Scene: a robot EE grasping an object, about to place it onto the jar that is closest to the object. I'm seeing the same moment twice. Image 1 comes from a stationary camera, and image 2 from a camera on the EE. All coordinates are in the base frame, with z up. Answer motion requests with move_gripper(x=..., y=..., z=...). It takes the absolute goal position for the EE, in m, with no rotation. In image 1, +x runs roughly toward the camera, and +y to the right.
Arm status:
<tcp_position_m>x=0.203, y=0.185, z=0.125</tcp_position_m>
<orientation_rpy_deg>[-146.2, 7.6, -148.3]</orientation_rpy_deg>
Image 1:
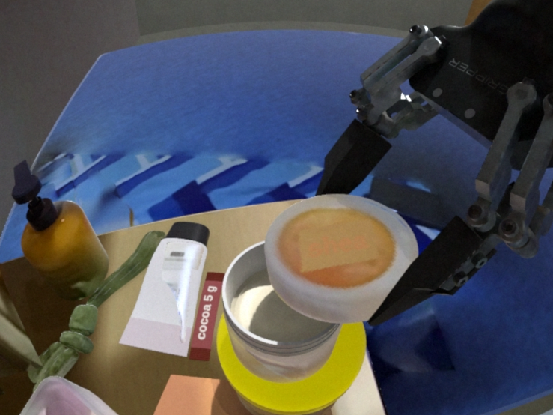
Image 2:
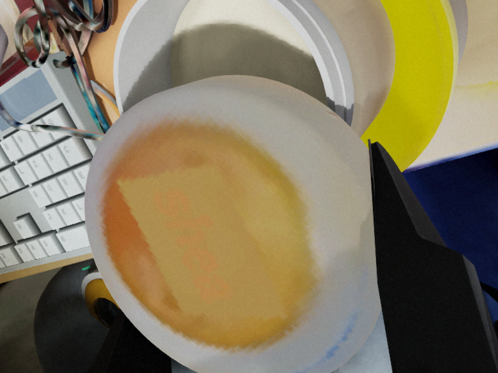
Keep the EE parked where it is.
move_gripper(x=0.203, y=0.185, z=0.125)
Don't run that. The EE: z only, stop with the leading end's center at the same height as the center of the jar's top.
move_gripper(x=0.203, y=0.185, z=0.114)
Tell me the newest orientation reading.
[-146.2, 7.6, -148.3]
